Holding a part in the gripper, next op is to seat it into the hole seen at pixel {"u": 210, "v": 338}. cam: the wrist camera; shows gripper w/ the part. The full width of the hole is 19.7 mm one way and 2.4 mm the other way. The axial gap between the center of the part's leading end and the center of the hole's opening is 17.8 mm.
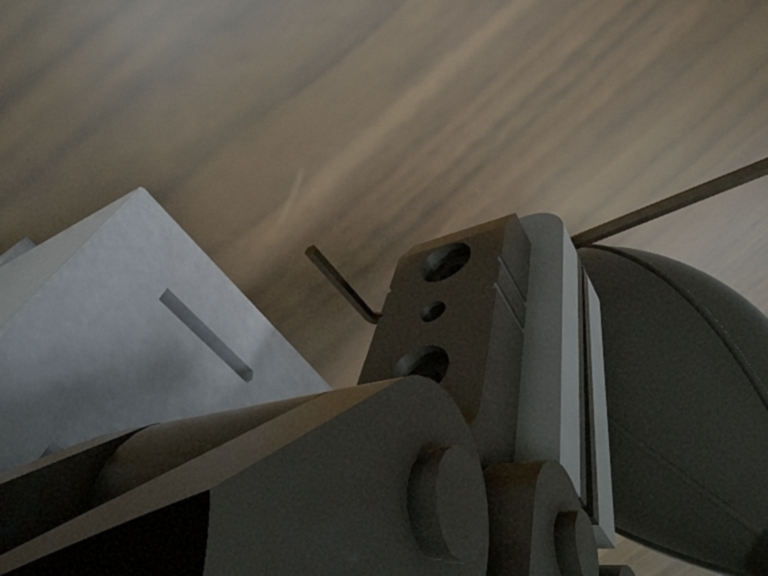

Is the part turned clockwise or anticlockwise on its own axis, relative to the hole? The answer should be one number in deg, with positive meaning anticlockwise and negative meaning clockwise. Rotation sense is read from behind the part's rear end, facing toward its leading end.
11.2
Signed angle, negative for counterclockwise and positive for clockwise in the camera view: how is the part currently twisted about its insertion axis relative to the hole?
-11.2°
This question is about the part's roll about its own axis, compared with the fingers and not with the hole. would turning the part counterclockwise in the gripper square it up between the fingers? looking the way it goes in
no
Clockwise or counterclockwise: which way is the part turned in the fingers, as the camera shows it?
counterclockwise
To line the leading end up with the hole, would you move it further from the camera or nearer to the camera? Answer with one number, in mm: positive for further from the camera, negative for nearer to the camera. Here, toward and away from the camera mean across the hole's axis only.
-10
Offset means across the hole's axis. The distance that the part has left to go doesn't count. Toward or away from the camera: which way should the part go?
Toward the camera
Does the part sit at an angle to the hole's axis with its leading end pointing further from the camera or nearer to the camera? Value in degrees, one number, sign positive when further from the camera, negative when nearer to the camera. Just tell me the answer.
-9.9
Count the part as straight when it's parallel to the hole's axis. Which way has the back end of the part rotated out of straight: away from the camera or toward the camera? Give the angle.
Away from the camera, 9.9°
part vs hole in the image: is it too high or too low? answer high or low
high
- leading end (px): (338, 292)
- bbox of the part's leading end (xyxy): [299, 250, 371, 330]
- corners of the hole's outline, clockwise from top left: (167, 287), (255, 373), (249, 385), (158, 299)
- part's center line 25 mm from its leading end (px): (496, 224)
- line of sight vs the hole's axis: 40.8 degrees
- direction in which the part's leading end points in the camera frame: [-0.86, 0.36, 0.37]
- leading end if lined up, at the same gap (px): (298, 312)
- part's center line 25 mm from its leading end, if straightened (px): (493, 244)
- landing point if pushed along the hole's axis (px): (254, 319)
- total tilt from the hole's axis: 11.3 degrees
